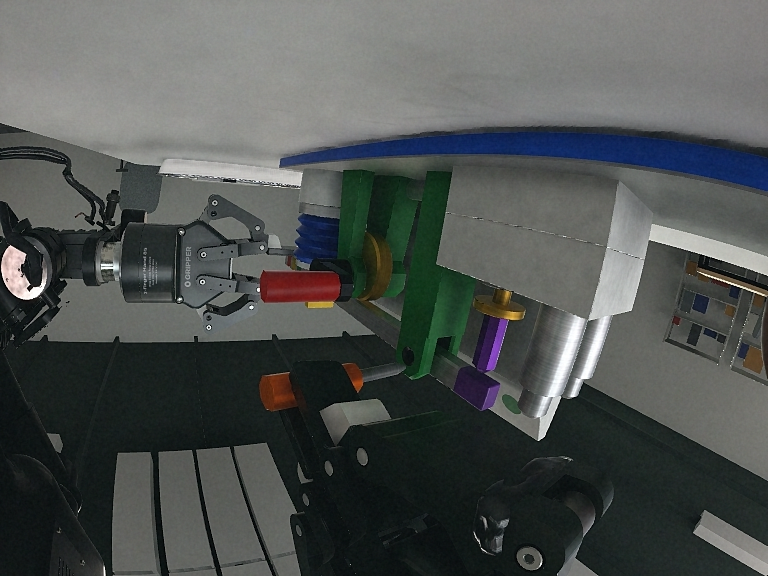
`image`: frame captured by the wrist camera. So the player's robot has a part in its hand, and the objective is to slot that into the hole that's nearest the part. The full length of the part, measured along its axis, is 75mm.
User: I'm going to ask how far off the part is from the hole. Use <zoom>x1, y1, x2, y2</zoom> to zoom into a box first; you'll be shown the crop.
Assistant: <zoom>340, 310, 460, 430</zoom>
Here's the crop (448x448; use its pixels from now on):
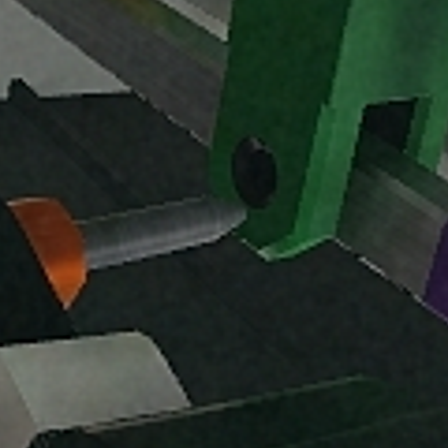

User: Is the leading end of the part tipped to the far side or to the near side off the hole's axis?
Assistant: Far side

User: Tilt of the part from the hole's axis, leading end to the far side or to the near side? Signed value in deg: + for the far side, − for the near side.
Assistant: 9

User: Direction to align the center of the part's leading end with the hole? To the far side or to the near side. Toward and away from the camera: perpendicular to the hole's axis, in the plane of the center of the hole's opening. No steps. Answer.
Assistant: Far side

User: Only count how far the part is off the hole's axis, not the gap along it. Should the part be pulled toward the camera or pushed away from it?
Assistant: pushed

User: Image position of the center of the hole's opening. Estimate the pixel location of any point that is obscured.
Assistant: [254, 173]

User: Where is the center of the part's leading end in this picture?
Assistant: [238, 212]

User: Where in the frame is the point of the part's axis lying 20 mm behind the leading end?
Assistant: [130, 235]

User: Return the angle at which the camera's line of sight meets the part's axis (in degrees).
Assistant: 43

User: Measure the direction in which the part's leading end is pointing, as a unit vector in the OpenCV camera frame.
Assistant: [0.71, 0.01, 0.70]

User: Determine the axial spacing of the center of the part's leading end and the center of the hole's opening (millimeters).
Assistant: 7.9

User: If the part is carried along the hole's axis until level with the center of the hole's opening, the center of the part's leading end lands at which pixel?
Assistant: [282, 204]
